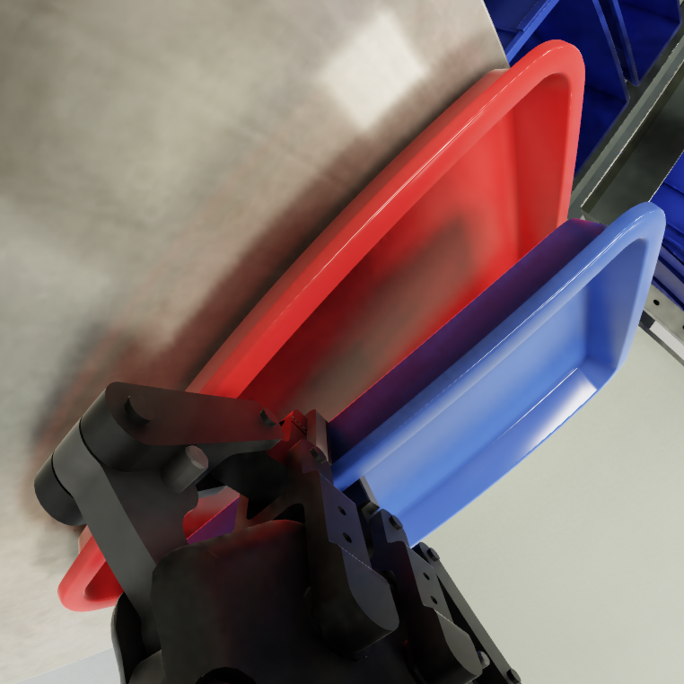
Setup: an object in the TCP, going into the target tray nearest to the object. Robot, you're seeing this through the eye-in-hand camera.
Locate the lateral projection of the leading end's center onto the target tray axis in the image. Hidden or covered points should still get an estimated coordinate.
(414, 448)

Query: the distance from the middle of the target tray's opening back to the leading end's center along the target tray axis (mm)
30.6

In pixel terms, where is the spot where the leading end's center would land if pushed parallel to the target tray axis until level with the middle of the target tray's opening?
(382, 412)

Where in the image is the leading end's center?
(418, 448)

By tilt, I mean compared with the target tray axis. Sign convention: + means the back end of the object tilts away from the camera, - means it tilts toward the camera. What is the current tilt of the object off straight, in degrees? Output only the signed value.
-7

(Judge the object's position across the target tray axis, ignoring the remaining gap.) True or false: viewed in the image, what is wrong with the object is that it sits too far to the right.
True

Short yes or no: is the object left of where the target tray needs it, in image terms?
No

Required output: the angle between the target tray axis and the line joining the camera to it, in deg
74

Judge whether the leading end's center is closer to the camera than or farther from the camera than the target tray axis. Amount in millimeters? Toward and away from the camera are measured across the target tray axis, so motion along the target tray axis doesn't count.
11.0 mm farther

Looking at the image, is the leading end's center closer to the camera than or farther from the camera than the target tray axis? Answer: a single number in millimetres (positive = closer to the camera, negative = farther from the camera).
-11.0

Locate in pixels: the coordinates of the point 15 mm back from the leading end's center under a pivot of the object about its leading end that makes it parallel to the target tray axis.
(436, 467)

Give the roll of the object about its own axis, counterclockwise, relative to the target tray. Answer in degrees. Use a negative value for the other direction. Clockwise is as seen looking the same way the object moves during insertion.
-1

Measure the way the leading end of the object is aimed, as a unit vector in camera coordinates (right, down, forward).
[-0.55, -0.68, 0.49]

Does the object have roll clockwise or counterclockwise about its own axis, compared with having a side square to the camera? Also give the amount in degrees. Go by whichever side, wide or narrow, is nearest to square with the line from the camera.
10 deg counterclockwise

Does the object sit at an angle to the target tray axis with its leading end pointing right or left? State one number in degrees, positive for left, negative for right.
-7

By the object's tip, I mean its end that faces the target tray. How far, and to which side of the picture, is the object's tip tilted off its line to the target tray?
7° to the right

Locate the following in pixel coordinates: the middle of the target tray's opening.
(377, 410)

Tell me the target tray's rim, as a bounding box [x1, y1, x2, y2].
[65, 53, 572, 616]
